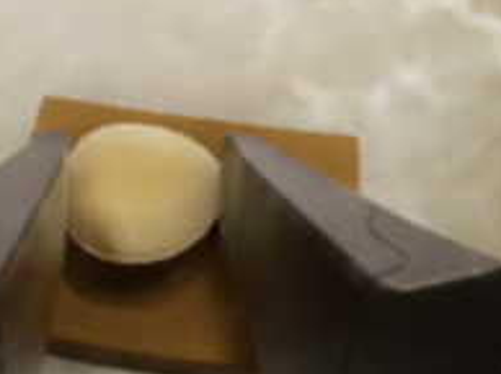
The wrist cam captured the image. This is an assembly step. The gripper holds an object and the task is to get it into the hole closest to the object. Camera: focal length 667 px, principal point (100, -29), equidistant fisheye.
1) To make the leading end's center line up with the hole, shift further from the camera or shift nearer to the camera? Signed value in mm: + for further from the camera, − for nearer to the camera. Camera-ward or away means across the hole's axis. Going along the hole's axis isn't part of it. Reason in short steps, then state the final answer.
Leading end at (139, 204), hole at (135, 226)
Gap along the axis ≈ 3.9 mm
Pushed straight in, it lands at (138, 214)
Its miss has a component of 12.7 px further from the camera
Scale that way ≈ 5.08 px/mm
Offset = 12.7 / 5.08 = 2.5 mm
Final answer: -2.5
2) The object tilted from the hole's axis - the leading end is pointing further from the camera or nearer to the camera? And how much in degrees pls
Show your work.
Leading end at (139, 204)
10 mm back along its center line: (143, 168)
If it were straight, that would be at (140, 176)
The difference has a component of 9.0 px further from the camera
At about 5.42 px/mm, that's 9.0 / 5.42 = 1.7 mm
Its upper end leans asin(1.7 / 10) = 10° that way, so its leading end points nearer to the camera
Final answer: 10° nearer
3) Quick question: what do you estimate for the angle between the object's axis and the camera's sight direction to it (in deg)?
36
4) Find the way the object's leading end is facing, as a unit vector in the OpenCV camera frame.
[-0.03, 0.83, 0.56]
